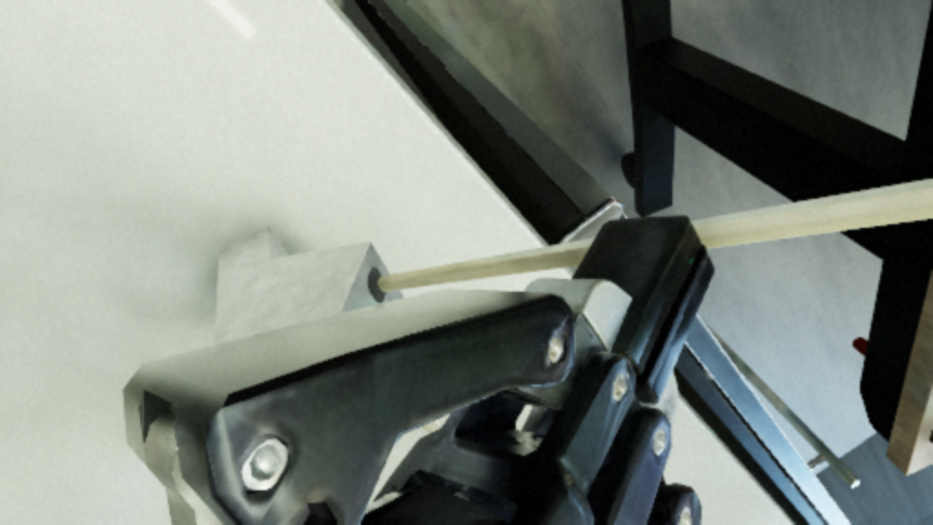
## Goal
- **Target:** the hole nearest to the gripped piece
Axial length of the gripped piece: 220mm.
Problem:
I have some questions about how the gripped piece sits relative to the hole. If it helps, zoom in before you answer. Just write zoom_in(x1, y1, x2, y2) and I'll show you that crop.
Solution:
zoom_in(320, 220, 510, 410)
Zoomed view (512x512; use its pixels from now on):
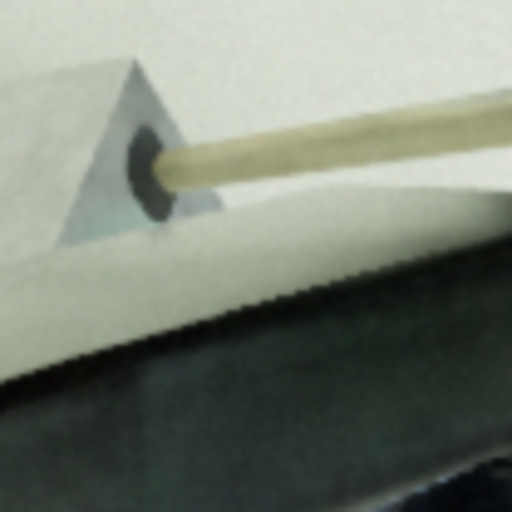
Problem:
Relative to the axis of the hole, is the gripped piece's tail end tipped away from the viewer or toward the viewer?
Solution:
Toward
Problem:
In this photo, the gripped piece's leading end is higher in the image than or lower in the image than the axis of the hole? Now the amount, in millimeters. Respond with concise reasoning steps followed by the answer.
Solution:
Leading end at (169, 171), hole at (152, 174)
Gap along the axis ≈ 2.4 mm
Pushed straight in, it lands at (151, 174)
Its miss has a component of 0.2 px toward the top of the picture
Scale that way ≈ 8.47 px/mm
Offset = 0.2 / 8.47 = 0.0 mm
Final answer: 0.0 mm
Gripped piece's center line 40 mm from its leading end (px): (435, 131)
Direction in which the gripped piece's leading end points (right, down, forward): [-0.76, 0.13, 0.63]
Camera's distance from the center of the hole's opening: 20.4 cm
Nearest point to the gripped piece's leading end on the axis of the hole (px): (170, 171)
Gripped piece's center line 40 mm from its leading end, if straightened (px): (489, 123)
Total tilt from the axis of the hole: 18 degrees
